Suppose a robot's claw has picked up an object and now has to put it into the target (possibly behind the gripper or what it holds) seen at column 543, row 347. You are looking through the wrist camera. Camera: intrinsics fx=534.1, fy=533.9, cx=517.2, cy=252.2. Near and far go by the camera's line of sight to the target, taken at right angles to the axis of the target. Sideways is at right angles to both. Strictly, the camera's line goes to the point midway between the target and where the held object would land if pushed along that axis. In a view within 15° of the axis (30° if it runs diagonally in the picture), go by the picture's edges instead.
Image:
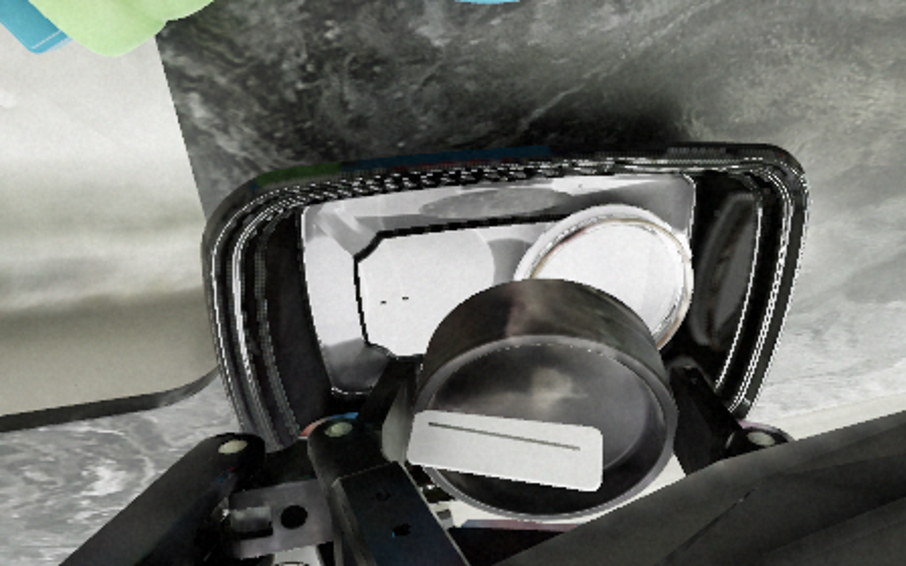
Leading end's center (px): (541, 375)
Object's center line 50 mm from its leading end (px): (545, 520)
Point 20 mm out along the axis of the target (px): (559, 380)
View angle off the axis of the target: 40.3 degrees
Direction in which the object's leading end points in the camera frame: [0.02, -0.50, 0.87]
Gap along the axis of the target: 31.6 mm
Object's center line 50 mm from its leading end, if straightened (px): (601, 507)
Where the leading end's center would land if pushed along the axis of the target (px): (517, 321)
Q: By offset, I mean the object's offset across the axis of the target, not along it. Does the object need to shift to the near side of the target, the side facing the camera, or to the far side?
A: far
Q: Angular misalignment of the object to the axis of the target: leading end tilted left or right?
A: Right
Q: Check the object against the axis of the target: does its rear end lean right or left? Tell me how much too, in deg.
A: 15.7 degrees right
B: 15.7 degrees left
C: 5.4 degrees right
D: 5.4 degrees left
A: B
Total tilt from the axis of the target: 15.9 degrees
